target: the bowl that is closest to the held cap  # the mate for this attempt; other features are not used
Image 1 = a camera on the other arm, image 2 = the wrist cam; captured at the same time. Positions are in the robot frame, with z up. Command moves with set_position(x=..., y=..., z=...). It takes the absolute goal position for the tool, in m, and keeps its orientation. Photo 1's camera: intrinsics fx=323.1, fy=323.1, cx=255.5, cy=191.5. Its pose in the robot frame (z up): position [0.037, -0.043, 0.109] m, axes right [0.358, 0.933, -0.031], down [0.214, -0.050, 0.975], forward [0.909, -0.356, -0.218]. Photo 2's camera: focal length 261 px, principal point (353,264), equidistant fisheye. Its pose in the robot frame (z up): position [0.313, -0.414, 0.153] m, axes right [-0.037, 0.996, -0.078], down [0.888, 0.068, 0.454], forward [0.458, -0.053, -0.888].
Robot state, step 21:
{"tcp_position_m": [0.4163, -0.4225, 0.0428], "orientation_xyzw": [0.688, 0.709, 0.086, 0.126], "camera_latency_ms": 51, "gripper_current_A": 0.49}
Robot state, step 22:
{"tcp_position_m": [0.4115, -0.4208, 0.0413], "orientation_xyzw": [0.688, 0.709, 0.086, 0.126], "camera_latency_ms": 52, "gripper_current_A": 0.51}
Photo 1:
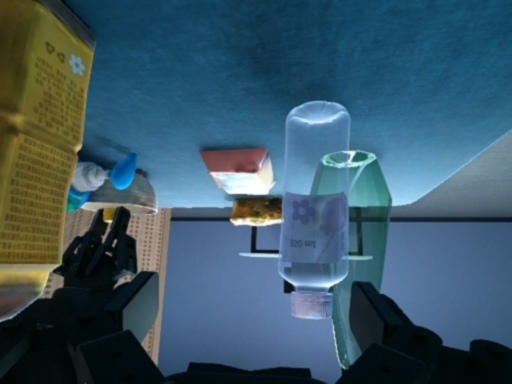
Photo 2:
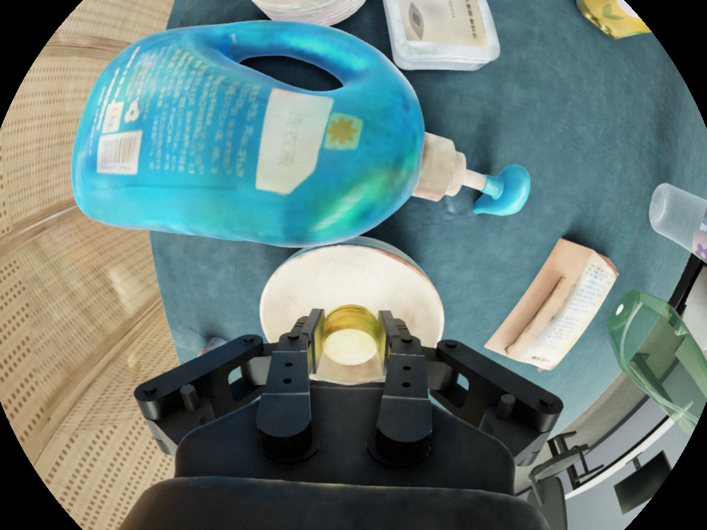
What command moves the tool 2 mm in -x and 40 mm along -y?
set_position(x=0.4095, y=-0.4608, z=0.0413)

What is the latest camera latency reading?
52 ms
